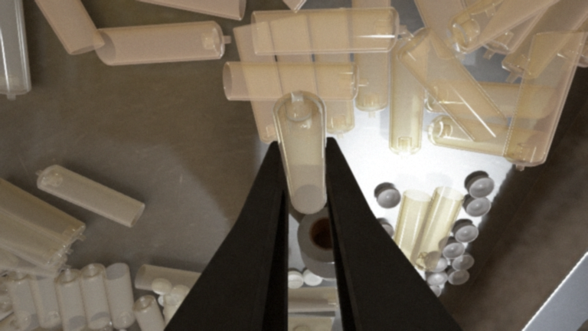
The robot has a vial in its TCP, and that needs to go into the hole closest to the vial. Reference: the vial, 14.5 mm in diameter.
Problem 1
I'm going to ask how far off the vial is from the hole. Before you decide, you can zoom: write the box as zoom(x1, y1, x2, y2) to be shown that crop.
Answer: zoom(190, 80, 400, 290)
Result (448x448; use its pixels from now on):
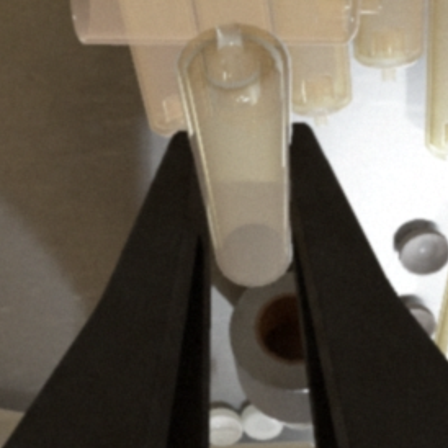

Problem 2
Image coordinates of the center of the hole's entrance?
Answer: (293, 327)

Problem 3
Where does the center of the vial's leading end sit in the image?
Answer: (253, 252)

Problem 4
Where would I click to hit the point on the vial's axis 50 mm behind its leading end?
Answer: (230, 52)

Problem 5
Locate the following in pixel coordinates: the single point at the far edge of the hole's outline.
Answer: (290, 296)

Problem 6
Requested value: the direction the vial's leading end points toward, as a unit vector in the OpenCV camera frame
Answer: [0.10, 0.57, 0.81]

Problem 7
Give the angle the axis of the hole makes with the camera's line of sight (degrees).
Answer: 26°

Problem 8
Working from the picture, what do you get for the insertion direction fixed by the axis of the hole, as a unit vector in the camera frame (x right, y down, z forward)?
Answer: [0.10, 0.63, 0.77]

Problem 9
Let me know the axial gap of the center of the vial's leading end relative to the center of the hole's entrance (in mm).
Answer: 25.8 mm

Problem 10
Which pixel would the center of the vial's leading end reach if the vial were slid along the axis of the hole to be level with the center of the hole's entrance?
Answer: (261, 315)

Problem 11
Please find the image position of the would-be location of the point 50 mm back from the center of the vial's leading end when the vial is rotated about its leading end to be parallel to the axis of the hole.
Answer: (228, 33)

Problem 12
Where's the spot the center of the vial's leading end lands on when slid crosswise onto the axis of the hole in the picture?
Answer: (291, 264)

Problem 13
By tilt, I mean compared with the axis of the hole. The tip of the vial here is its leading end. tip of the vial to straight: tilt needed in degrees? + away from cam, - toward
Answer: -4°

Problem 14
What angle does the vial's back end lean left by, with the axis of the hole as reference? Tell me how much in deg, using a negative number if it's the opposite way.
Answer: 0

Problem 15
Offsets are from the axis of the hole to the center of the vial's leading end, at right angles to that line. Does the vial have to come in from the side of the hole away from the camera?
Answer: Yes
